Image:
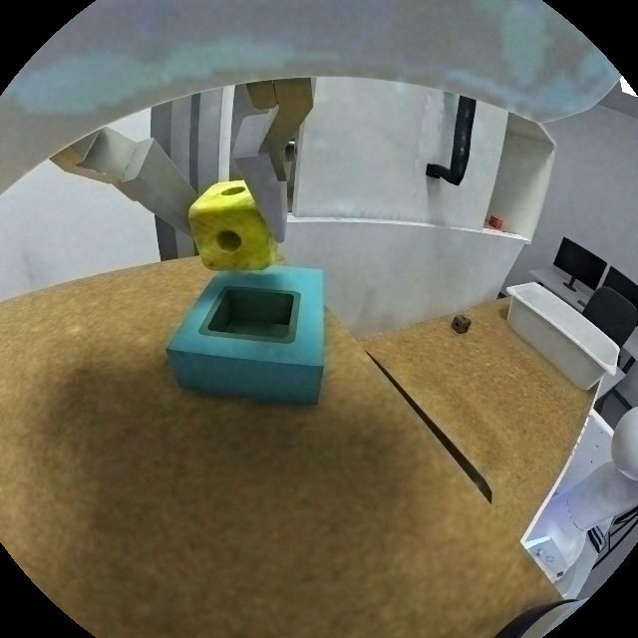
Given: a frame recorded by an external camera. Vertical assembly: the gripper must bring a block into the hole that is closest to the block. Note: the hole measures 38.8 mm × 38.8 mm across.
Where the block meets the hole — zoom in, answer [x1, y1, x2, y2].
[150, 180, 360, 390]
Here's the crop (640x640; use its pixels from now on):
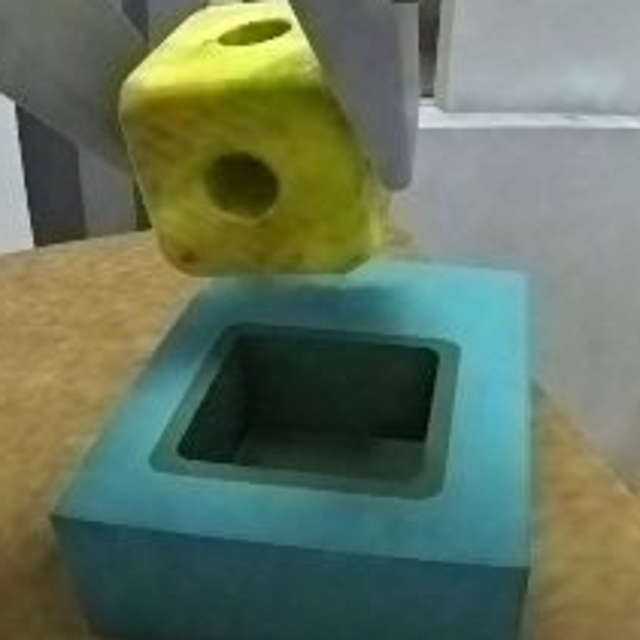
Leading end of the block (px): [291, 221]
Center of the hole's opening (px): [317, 397]
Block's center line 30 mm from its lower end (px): [261, 68]
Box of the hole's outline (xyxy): [170, 332, 441, 483]
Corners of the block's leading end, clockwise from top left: [231, 175], [403, 168], [370, 280], [168, 284]
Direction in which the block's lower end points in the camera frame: [0.01, 0.68, 0.74]
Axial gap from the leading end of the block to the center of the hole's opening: 21.7 mm
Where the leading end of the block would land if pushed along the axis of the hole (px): [295, 326]
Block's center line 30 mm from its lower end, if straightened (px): [291, 57]
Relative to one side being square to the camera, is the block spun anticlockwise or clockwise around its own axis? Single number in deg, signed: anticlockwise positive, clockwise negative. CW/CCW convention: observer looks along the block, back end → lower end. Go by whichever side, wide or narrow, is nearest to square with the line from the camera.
-21.2
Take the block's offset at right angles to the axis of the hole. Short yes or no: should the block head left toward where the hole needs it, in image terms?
No
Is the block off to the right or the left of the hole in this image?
The left
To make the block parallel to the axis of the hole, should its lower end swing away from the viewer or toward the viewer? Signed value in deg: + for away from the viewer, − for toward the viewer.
-9.9
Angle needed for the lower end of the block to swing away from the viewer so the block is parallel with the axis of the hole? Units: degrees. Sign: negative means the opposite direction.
-9.9
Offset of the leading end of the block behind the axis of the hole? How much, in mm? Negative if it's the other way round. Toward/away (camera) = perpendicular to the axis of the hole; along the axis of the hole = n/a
24.7
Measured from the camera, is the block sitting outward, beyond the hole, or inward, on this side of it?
Outward
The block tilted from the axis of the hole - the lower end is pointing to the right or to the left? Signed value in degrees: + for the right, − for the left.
9.1
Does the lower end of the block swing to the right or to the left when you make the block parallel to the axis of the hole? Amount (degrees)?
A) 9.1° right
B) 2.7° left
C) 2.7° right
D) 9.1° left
D
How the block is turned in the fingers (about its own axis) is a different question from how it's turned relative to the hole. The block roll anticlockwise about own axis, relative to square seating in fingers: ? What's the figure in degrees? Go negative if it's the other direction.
1.6
